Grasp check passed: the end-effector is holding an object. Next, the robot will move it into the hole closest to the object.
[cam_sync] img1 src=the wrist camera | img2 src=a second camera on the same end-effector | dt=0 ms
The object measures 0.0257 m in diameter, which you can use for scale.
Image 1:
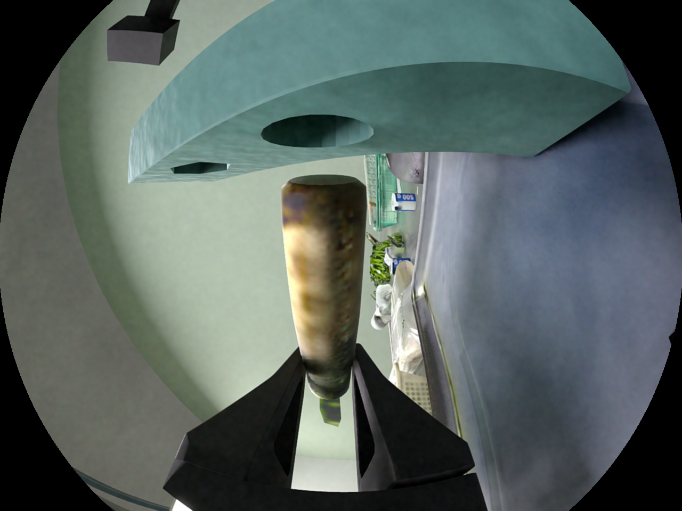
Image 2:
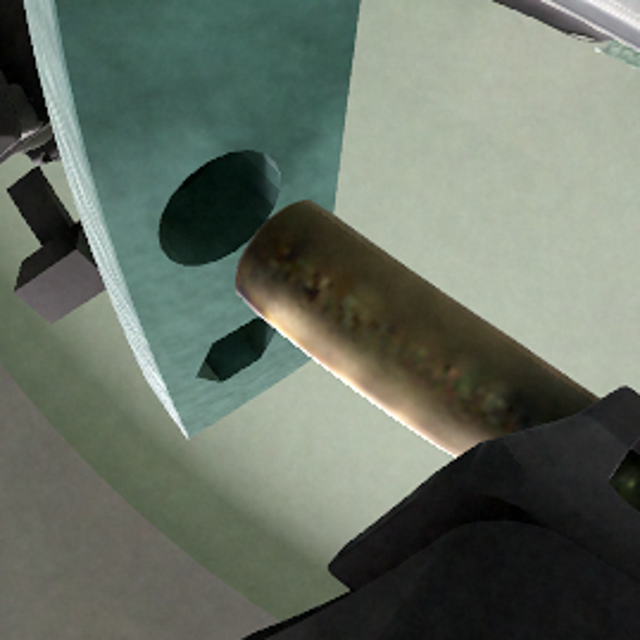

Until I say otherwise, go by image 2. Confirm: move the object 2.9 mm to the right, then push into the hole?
Not yet. That move goes the wrong way. Swing the object's back end 8° to the left and 13° toward the viewer, pivoting on its leading end. Move the object 2.9 mm to the left. Then guide it straight in.
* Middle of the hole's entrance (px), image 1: [317, 134]
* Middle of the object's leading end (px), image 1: [323, 178]
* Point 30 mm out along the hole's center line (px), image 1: [319, 238]
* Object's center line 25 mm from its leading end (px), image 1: [324, 255]
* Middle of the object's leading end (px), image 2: [268, 242]
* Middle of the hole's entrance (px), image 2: [222, 211]
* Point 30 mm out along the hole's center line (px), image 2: [309, 305]
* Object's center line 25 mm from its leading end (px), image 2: [365, 316]
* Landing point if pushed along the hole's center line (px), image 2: [234, 205]
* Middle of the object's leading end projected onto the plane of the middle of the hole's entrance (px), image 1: [323, 136]
